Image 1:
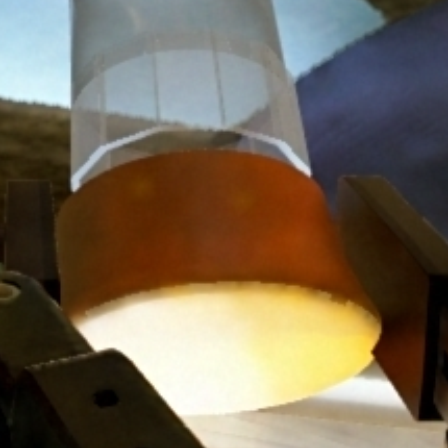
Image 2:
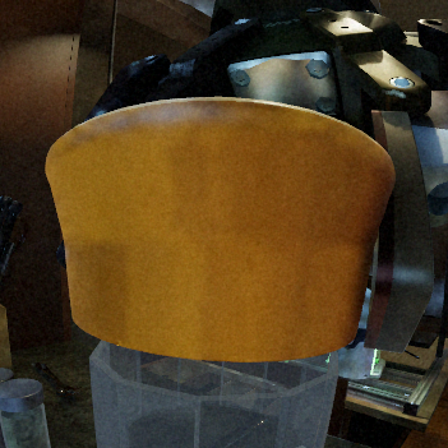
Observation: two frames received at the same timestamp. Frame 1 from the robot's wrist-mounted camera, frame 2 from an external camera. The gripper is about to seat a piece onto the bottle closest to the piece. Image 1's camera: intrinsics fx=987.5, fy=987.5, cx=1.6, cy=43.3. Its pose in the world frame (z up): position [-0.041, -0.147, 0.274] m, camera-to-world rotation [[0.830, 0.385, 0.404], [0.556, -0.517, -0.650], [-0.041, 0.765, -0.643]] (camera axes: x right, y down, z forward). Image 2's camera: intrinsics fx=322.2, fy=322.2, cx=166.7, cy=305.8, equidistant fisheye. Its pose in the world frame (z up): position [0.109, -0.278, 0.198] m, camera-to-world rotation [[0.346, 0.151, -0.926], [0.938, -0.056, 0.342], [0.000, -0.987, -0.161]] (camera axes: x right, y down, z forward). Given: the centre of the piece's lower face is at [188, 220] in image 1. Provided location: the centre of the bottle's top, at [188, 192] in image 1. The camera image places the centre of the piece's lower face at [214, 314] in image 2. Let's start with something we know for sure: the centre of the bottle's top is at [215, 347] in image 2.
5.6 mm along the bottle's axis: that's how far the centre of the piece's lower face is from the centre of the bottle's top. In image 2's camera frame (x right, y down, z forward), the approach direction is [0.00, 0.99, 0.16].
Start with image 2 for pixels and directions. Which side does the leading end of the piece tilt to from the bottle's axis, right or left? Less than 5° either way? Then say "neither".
neither
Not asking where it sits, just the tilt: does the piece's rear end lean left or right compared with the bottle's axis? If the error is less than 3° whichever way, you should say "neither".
neither
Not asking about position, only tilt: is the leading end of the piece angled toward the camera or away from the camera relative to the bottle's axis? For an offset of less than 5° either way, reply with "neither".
neither
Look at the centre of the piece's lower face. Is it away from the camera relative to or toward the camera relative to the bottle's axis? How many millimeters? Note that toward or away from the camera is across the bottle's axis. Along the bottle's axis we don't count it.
away, 0.1 mm
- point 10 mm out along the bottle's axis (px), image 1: [193, 244]
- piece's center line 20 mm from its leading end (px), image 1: [204, 335]
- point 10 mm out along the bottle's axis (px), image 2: [217, 287]
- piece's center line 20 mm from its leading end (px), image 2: [219, 189]
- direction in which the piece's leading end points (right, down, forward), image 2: [-0.02, 0.98, 0.20]
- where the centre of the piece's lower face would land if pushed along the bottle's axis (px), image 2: [213, 347]
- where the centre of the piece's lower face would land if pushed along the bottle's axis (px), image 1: [186, 192]
